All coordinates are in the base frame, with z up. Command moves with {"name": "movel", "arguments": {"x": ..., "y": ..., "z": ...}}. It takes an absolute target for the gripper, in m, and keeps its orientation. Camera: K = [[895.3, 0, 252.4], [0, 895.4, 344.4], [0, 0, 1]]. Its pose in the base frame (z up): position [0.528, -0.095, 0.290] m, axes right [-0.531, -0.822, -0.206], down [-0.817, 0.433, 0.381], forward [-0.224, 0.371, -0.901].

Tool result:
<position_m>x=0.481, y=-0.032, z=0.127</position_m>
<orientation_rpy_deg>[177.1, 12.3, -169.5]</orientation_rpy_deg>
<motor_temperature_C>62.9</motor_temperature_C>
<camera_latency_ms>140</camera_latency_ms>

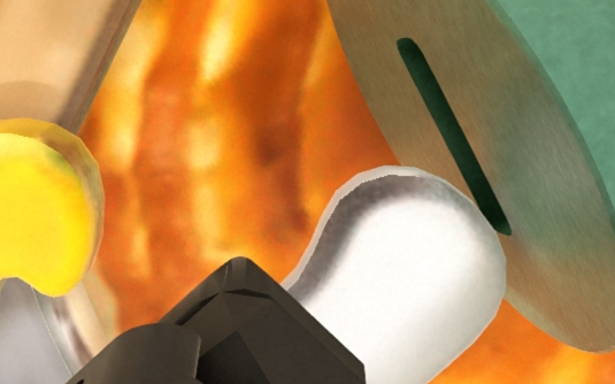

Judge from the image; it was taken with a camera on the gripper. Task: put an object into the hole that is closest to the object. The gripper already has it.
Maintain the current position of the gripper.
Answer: {"name": "movel", "arguments": {"x": 0.481, "y": -0.032, "z": 0.127}}
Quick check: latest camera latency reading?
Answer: 140 ms
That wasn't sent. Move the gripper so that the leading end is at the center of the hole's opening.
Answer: {"name": "movel", "arguments": {"x": 0.495, "y": -0.034, "z": 0.125}}
